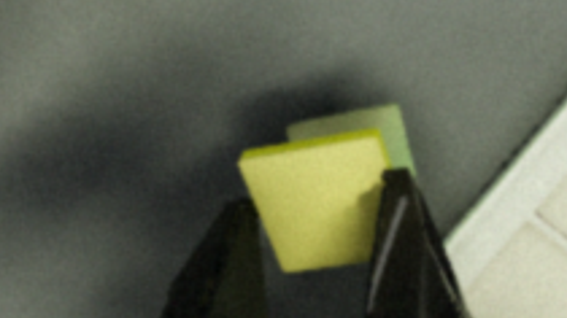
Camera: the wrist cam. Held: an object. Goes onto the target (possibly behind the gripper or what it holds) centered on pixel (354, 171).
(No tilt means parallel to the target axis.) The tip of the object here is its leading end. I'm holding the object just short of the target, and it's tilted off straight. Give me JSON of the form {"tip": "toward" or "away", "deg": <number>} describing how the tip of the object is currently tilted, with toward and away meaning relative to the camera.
{"tip": "toward", "deg": 17}

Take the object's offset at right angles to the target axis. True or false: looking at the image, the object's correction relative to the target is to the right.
True

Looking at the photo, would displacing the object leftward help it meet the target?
No

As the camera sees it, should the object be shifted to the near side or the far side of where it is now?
the far side
